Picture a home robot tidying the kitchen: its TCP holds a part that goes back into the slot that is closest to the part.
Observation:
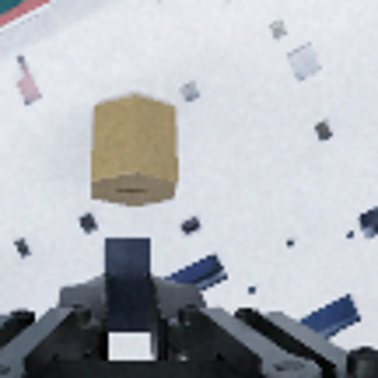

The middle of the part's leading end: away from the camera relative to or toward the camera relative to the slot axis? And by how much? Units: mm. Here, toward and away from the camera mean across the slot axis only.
Unclear from this view: somewhere between 13.0 mm toward and 1.0 mm away. I'd look again from closer, or from another side.
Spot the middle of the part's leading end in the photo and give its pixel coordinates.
x=127, y=237
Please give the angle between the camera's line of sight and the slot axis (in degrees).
69°
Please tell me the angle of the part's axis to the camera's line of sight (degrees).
77°
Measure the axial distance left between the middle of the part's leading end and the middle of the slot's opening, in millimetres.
16.8 mm
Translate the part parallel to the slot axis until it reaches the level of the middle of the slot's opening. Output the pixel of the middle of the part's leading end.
x=127, y=189
